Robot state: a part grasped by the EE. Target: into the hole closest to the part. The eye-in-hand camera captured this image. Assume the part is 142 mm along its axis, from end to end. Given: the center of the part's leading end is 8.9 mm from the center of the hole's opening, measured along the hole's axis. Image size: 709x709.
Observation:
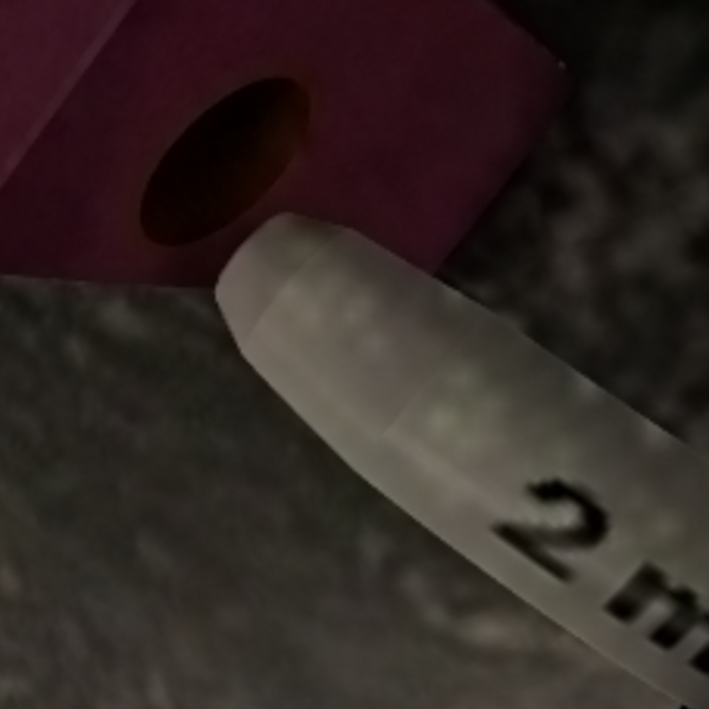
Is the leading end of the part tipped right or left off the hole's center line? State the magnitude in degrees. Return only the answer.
6.1 deg left
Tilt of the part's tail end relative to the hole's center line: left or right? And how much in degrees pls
6.1 deg right
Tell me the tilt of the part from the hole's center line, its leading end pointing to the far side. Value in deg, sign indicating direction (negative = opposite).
-7.3
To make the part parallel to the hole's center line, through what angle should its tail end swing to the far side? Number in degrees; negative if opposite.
-7.3
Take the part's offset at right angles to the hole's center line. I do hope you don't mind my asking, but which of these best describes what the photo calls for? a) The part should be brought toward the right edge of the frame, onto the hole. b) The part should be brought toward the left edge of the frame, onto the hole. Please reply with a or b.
a
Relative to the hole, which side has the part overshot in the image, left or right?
Left
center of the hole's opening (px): [228, 164]
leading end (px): [250, 254]
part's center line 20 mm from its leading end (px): [421, 387]
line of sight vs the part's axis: 73.5 deg
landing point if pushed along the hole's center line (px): [192, 194]
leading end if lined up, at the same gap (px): [288, 223]
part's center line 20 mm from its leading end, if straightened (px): [401, 402]
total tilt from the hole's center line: 9.4 deg
